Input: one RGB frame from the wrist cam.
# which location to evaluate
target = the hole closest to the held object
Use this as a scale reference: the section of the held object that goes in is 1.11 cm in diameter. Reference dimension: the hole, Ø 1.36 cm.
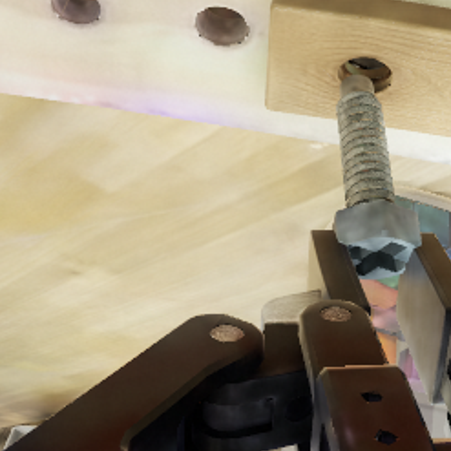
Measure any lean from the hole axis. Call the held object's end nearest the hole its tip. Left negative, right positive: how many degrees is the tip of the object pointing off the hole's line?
-10°
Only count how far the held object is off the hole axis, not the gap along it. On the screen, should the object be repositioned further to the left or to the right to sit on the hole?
It should be repositioned further to the right.
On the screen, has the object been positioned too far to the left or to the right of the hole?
It has been positioned too far to the left.
